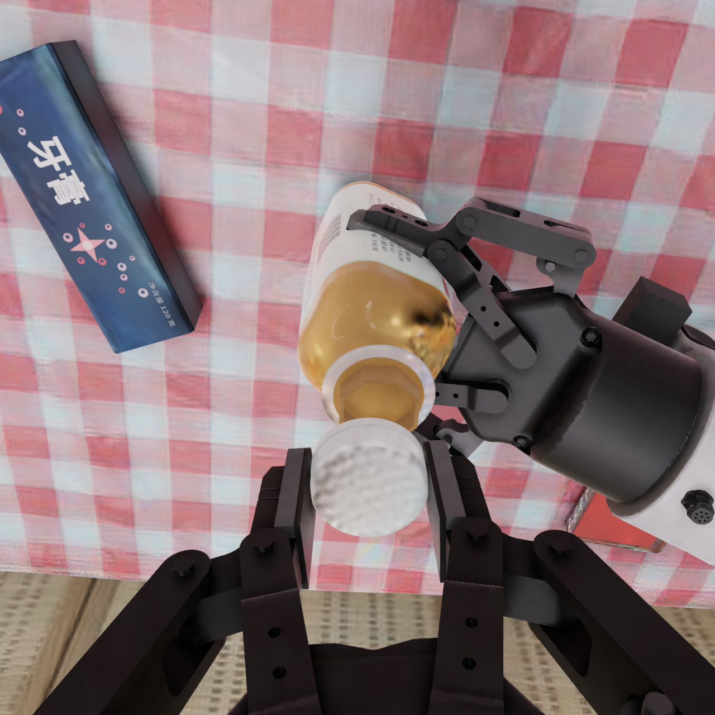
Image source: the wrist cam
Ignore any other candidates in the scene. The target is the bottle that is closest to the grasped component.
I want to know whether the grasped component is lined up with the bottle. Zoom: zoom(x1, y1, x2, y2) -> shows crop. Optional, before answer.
zoom(210, 290, 470, 550)
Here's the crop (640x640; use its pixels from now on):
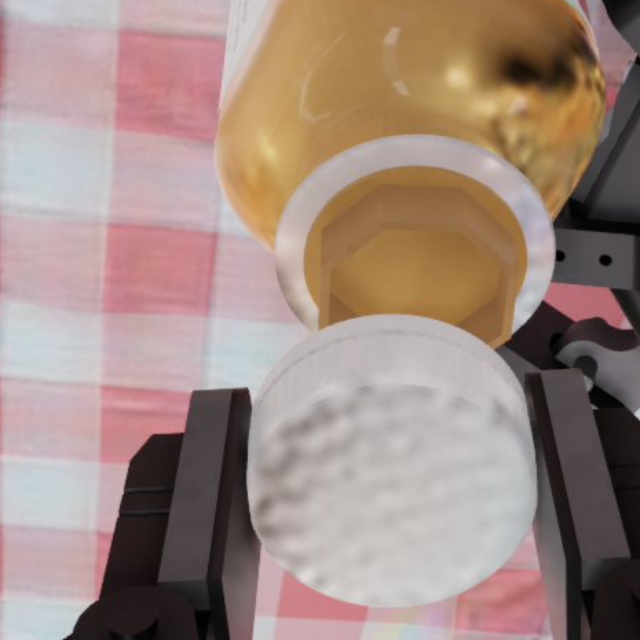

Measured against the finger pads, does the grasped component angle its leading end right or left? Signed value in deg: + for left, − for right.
0

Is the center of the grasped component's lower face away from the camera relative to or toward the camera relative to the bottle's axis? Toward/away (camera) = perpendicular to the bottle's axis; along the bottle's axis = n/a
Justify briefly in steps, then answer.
Leading end at (390, 432), bottle at (417, 303)
Gap along the axis ≈ 29.3 mm
Pushed straight on, it lands at (386, 294)
Its miss has a component of 10.0 px toward the camera
Scale that way ≈ 5.59 px/mm
Offset = 10.0 / 5.59 = 1.8 mm
Answer: toward

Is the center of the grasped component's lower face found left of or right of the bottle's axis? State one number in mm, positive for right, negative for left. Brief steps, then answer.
Leading end at (390, 432), bottle at (417, 303)
Gap along the axis ≈ 29.3 mm
Pushed straight on, it lands at (386, 294)
Its miss has a component of 29.8 px left
Scale that way ≈ 6.97 px/mm
Offset = 29.8 / 6.97 = 4.3 mm
Answer: -4.3

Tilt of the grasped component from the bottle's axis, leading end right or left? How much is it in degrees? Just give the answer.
left, 1°

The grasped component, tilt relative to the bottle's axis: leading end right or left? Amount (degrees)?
left, 1°

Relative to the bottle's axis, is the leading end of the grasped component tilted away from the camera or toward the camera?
away

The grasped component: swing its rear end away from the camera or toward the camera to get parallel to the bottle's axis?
away
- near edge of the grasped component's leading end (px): (384, 312)
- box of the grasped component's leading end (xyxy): [249, 312, 530, 542]
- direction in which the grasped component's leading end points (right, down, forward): [-0.01, -0.44, 0.90]
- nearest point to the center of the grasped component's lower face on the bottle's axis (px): (424, 442)
